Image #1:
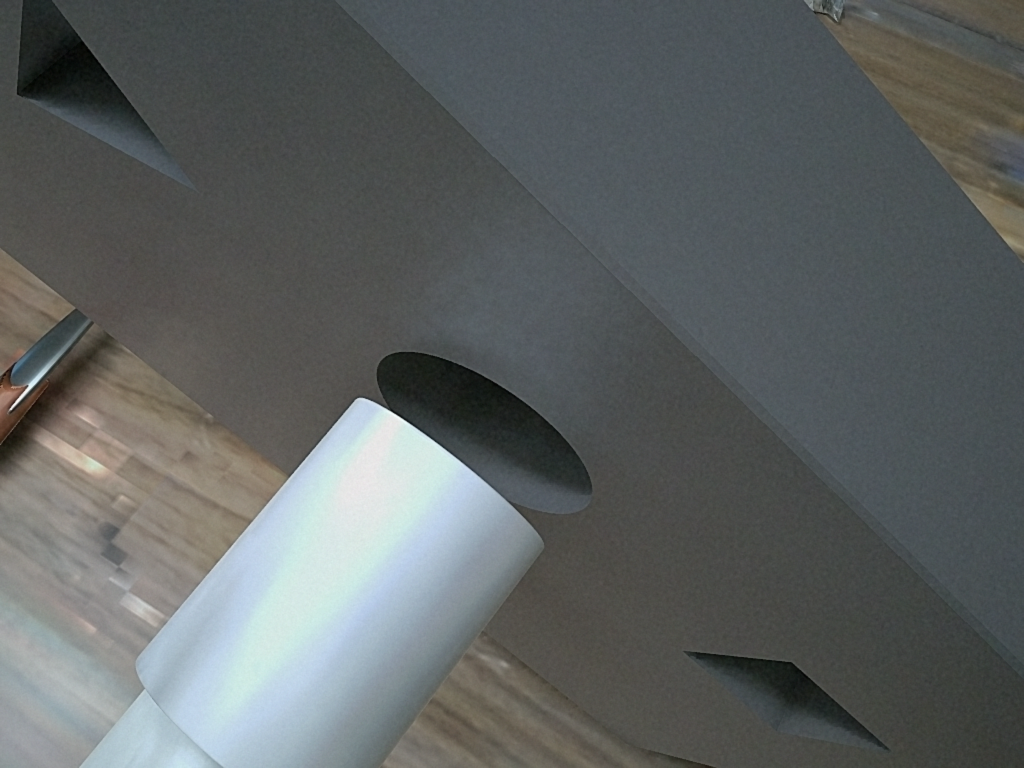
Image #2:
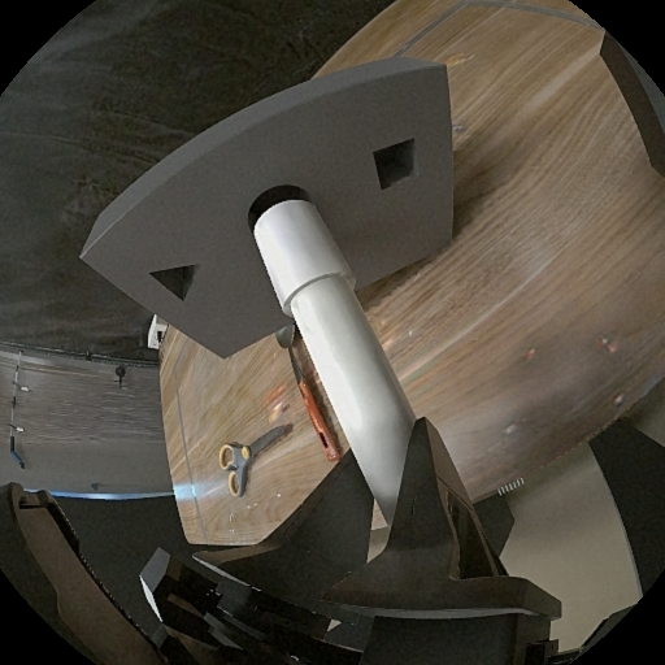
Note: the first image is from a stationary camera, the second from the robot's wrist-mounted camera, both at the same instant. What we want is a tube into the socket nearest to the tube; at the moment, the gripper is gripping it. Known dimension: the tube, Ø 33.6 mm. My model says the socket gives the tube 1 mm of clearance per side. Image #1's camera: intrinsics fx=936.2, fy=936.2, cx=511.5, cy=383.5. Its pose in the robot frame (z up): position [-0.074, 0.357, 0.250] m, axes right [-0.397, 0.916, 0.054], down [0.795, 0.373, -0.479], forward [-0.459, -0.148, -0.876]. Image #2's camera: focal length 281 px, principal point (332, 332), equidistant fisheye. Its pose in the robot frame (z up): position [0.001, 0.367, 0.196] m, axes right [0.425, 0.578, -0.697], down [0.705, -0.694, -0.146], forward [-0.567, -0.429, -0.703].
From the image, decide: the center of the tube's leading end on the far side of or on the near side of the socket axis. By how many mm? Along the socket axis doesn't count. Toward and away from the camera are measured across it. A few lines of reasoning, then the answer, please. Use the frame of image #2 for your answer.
Image #2: leading end at (286, 225), socket at (282, 216)
Image #1: leading end at (450, 473), socket at (481, 437)
Let g be the gap along the axis, d the offset away from image #2's camera, and s the offset to the right in image #2
s ≈ 0.1 mm
In image #2 it looks 5.4 mm out along the axis: 0.55 g + 0.84 d = 5.4
In image #1 it looks 6.6 mm out along the axis: 0.93 g + 0.35 d + 0.14 s = 6.6
Solving: g = 6.2 mm, d = 2.4 mm
Final answer: 2.4 mm to the far side

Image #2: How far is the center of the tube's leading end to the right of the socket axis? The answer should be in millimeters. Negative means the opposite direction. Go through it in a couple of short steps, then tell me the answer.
Leading end at (286, 225), socket at (282, 216)
Gap along the axis ≈ 6.3 mm
Pushed straight in, it lands at (283, 219)
Its miss has a component of 0.1 px right
Scale that way ≈ 1.96 px/mm
Offset = 0.1 / 1.96 = 0.1 mm
Final answer: 0.1

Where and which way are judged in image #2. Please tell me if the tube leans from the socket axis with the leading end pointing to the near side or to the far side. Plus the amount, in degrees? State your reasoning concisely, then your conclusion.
If it were straight, the tube would be seen about 36° from end-on
It's seen about 49° from end-on
Its tail end leans 49 - 36 = 13° to the far side, so its leading end points to the near side
Final answer: 13° to the near side

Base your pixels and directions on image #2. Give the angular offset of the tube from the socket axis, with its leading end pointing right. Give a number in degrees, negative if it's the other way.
0

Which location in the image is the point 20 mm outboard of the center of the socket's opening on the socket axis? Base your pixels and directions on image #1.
(402, 553)

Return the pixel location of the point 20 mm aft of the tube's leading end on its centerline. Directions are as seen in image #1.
(358, 588)

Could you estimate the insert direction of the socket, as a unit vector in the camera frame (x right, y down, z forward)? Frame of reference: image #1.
[0.50, -0.74, 0.44]

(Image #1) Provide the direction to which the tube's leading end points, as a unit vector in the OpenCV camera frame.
[0.61, -0.76, 0.23]

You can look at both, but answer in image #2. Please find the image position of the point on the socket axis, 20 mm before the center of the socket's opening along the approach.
(292, 237)

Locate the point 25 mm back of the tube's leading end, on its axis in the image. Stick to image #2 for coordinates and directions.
(304, 262)

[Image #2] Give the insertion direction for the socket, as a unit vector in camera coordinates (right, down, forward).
[-0.35, -0.78, 0.51]

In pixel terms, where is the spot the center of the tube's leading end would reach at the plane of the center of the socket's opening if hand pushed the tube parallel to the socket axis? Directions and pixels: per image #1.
(473, 439)

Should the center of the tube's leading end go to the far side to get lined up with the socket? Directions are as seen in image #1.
no
